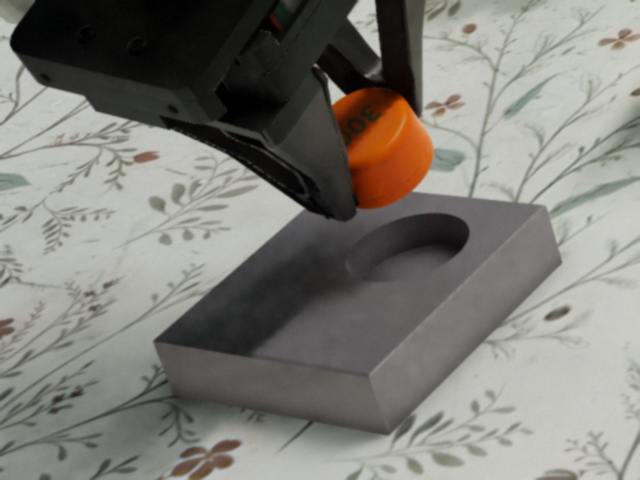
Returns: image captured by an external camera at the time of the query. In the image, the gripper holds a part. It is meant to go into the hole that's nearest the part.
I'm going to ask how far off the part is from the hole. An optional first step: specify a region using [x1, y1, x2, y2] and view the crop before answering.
[260, 70, 550, 360]
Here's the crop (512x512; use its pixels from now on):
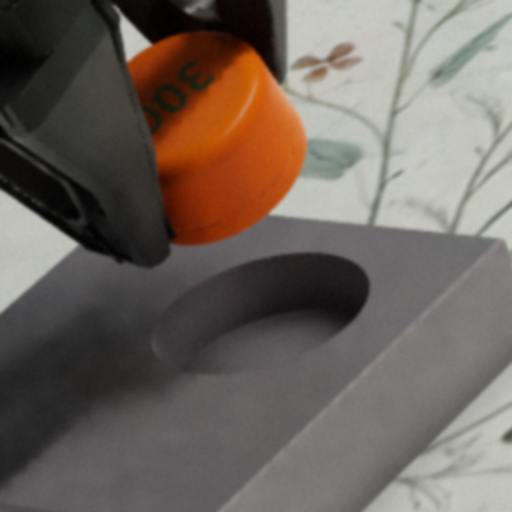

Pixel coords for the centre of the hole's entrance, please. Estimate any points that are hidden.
(260, 312)

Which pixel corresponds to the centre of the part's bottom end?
(218, 169)

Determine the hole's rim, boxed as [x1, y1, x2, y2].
[151, 252, 369, 374]

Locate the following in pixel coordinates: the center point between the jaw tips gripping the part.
(182, 158)

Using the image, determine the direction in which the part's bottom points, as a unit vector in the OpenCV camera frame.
[0.43, 0.59, 0.69]

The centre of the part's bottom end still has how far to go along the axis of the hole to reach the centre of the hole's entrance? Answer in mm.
27.4 mm

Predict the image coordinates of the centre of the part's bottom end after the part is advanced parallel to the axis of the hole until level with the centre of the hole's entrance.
(265, 316)

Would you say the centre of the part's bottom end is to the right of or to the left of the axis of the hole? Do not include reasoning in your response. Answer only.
right

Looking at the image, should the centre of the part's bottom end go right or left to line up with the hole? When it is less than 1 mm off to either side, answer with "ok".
ok

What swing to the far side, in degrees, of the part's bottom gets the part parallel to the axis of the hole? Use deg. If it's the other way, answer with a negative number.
-18

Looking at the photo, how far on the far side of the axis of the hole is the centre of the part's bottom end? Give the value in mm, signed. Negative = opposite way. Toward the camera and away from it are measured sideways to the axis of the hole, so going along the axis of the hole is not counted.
-2.1

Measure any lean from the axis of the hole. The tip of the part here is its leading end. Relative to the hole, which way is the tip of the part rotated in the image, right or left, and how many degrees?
Right, 12 degrees

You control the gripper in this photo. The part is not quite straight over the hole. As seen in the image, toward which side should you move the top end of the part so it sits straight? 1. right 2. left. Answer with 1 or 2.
1
